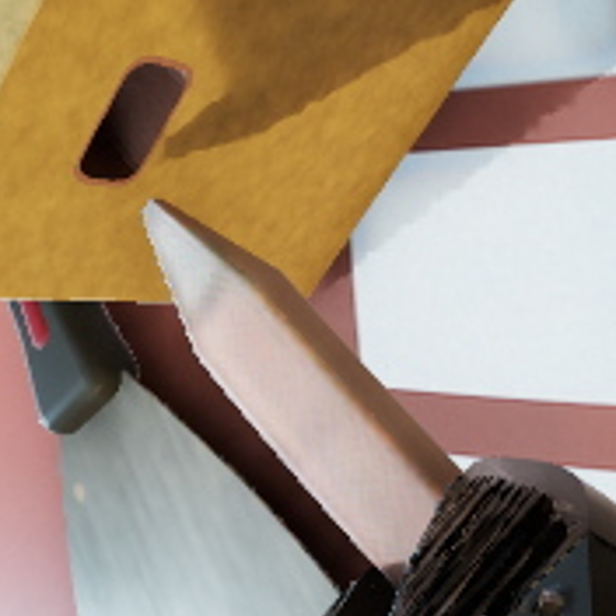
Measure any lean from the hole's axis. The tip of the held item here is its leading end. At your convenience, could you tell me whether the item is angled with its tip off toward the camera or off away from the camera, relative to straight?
Toward
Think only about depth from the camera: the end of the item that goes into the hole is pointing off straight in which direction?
Toward the camera
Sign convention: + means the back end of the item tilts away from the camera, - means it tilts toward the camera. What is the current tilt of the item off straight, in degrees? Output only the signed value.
+9
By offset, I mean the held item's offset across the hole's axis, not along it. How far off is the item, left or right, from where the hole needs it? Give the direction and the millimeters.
5.1 mm left
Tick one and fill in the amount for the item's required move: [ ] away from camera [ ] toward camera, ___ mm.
Toward camera, 8.1 mm
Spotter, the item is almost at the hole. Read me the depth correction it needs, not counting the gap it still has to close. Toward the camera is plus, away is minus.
+8.1 mm
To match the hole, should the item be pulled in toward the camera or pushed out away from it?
Pulled in
